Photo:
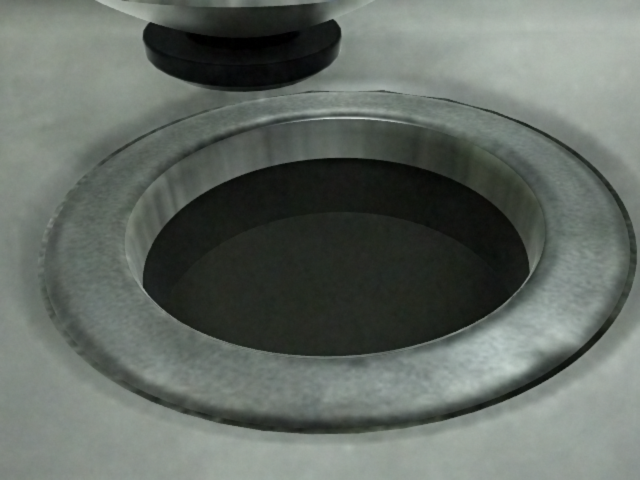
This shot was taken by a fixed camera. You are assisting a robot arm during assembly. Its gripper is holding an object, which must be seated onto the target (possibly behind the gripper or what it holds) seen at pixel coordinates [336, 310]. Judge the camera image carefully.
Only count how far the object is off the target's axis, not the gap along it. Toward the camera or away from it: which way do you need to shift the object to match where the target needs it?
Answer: Toward
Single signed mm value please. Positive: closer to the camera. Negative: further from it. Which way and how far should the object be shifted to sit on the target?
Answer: 24.3
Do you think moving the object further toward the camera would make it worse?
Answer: No
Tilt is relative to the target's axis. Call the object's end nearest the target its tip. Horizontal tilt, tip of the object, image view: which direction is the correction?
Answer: Right
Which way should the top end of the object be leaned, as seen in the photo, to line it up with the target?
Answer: Left
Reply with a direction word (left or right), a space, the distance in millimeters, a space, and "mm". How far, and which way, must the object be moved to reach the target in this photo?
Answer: right 16.2 mm
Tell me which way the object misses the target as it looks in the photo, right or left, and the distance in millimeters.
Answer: Left, 16.2 millimeters
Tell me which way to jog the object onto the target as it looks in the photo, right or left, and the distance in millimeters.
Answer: Right, 16.2 millimeters
